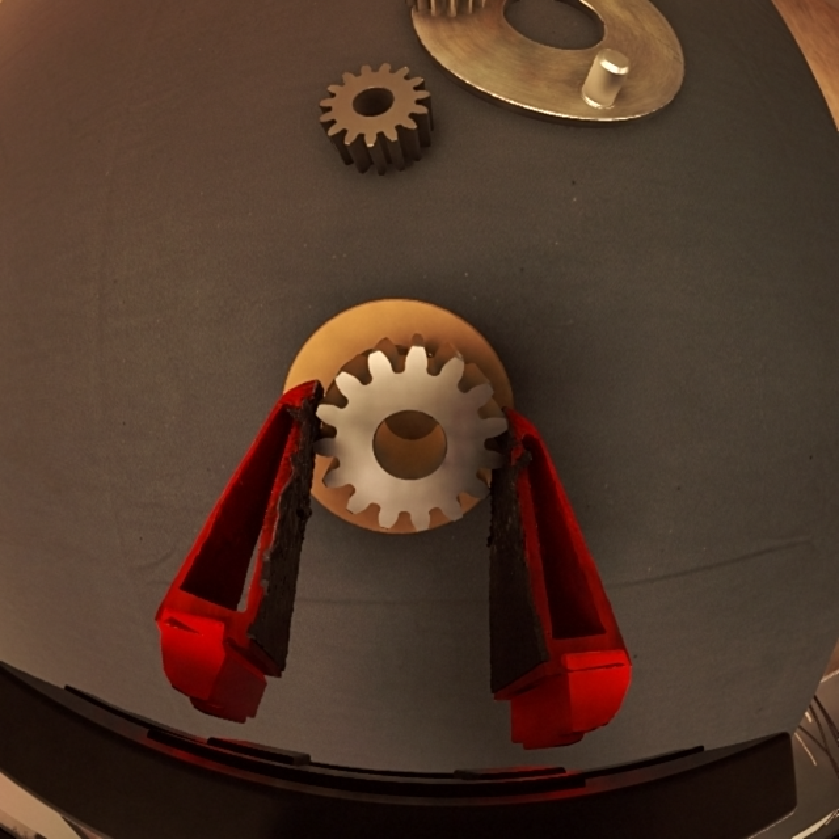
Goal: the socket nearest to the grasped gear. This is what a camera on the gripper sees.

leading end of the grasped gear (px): [411, 412]
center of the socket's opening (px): [393, 419]
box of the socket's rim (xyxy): [322, 345, 467, 491]
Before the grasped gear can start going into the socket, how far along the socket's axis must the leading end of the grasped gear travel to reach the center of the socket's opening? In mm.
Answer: Hard to tell when looking along the axis: probably 0 to 12 mm. A side view would settle it.
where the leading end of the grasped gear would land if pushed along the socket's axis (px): [414, 410]
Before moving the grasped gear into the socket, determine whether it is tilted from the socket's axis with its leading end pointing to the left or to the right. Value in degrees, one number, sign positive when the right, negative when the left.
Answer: -5
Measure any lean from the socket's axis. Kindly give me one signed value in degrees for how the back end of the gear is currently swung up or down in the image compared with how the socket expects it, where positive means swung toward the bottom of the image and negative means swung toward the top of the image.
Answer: +11°
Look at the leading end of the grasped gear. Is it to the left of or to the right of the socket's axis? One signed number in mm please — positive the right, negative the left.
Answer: +6.3
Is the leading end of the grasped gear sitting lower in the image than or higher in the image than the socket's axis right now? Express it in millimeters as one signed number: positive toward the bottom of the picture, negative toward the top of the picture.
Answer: -2.8
